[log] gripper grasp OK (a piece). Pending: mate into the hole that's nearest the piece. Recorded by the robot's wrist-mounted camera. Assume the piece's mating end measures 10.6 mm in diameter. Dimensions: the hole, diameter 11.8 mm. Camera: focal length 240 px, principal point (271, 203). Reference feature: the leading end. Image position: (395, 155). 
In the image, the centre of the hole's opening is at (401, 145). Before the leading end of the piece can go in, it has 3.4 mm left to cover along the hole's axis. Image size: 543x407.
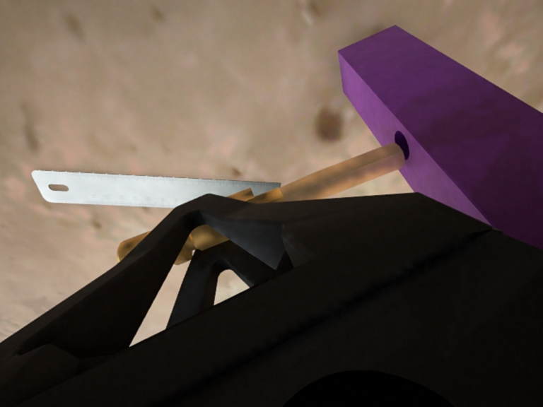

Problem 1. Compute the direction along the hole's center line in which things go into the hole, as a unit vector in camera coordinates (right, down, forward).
[0.93, -0.32, -0.19]
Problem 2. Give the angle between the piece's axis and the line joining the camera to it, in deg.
57 degrees
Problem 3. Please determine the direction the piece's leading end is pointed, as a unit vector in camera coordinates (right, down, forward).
[0.93, -0.36, 0.06]
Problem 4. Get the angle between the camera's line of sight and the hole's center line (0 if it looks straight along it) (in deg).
70 degrees
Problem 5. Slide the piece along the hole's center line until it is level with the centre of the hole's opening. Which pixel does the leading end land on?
(403, 152)
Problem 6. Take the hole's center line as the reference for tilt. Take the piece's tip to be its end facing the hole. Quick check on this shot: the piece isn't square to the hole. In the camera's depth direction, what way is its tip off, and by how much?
Away from the camera, 15°
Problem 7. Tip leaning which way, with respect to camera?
Away from the camera.
